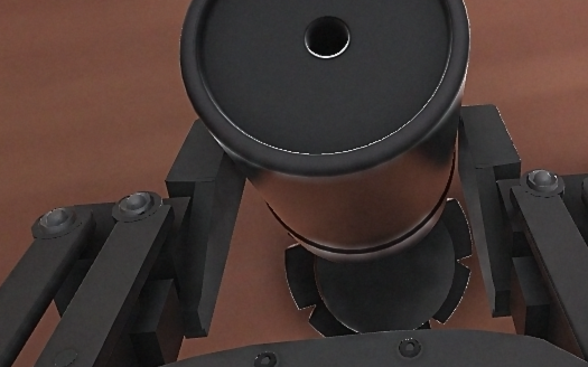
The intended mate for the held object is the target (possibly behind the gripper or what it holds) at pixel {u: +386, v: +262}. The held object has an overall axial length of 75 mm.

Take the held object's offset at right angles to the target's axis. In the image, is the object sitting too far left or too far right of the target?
Left

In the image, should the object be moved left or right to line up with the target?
Right

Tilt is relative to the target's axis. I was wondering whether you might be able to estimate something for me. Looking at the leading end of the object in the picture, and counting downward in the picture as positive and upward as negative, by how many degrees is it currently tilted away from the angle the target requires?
+13°

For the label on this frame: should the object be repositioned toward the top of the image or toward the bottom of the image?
Bottom

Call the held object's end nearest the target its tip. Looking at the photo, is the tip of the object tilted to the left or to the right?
To the right.

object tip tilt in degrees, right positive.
5
